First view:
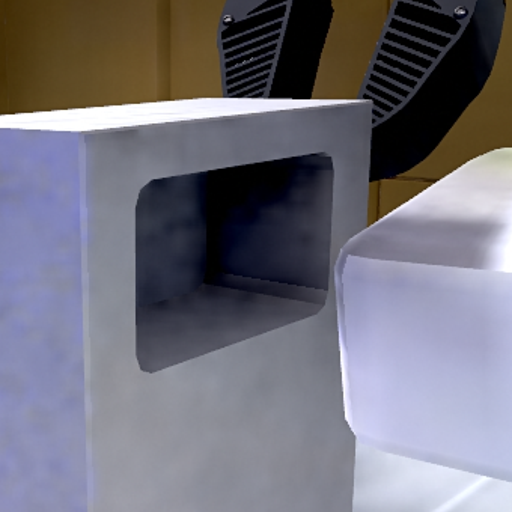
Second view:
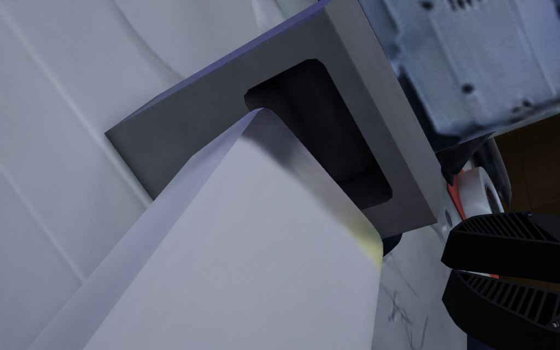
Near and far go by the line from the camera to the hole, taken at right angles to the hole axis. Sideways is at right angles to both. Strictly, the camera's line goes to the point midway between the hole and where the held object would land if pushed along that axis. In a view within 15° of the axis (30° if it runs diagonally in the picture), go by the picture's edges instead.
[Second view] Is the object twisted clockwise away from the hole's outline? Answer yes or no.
No

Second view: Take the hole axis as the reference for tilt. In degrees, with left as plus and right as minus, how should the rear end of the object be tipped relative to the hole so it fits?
+3°

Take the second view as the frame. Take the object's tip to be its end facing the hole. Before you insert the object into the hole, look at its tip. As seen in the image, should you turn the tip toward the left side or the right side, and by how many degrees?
The right side, 3 degrees
